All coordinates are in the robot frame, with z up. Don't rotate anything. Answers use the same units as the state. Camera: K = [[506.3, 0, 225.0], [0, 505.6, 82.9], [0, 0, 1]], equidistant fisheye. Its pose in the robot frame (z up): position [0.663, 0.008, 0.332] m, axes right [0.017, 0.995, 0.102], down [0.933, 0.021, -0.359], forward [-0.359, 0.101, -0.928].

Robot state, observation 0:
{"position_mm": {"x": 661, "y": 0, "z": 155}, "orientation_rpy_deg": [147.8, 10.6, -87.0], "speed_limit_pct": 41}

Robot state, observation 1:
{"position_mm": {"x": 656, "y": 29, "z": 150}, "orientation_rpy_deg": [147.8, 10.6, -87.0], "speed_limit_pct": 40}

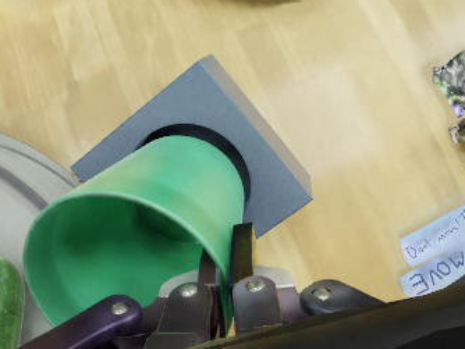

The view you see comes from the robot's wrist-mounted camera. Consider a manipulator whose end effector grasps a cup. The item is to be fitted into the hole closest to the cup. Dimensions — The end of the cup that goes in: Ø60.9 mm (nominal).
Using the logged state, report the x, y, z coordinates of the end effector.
{"x": 656, "y": 29, "z": 150}
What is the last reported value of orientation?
[147.8, 10.6, -87.0]
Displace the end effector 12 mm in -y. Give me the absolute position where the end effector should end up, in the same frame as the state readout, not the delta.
{"x": 656, "y": 17, "z": 150}
